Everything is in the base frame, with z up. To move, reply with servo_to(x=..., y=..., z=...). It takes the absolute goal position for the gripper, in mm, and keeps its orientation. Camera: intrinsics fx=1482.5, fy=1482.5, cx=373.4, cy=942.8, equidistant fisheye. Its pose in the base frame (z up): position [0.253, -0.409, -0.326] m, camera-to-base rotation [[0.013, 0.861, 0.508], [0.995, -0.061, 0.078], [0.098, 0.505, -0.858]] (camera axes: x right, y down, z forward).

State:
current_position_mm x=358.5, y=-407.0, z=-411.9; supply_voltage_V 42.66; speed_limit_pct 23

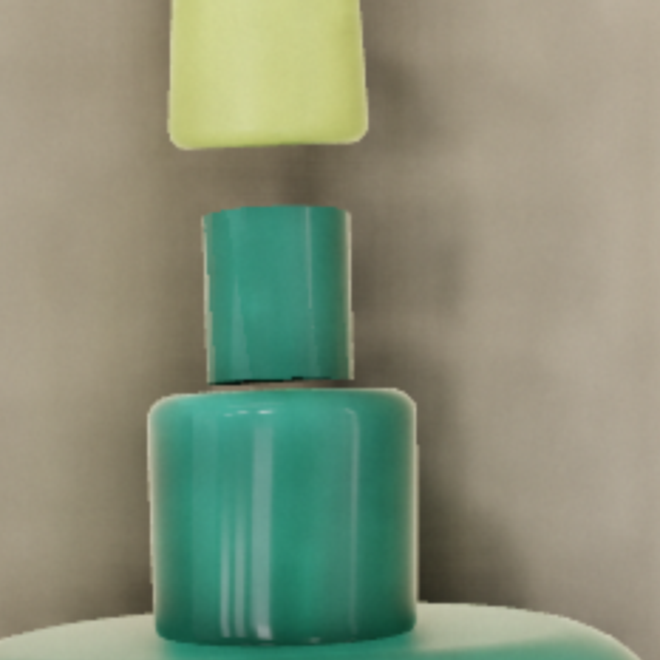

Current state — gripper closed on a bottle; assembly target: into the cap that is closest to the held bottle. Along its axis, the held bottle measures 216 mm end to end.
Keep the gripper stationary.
servo_to(x=358.5, y=-407.0, z=-411.9)
